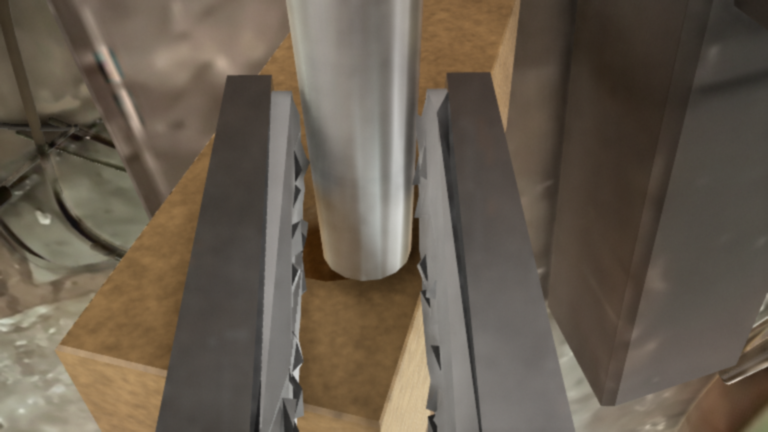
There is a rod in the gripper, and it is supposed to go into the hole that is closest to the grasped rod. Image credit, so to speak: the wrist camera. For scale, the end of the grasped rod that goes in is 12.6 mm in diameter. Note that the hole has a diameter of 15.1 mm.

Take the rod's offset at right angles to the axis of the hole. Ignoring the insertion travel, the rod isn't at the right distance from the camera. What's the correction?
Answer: Move it farther from the camera.

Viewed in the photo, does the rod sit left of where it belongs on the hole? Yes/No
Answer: No
